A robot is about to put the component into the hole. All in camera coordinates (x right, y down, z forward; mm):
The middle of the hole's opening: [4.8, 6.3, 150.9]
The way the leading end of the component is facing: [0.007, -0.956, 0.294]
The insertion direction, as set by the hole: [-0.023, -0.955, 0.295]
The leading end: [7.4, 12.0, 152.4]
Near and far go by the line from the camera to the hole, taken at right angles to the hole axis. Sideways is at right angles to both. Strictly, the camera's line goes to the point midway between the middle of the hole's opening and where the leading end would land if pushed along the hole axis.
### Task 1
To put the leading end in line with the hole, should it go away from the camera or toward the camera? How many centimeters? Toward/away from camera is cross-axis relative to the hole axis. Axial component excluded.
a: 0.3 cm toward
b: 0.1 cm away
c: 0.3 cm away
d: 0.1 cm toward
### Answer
a
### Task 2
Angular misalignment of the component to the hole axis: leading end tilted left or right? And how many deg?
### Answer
Right, 1.7°
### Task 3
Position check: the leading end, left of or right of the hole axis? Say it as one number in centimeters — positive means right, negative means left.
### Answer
0.2
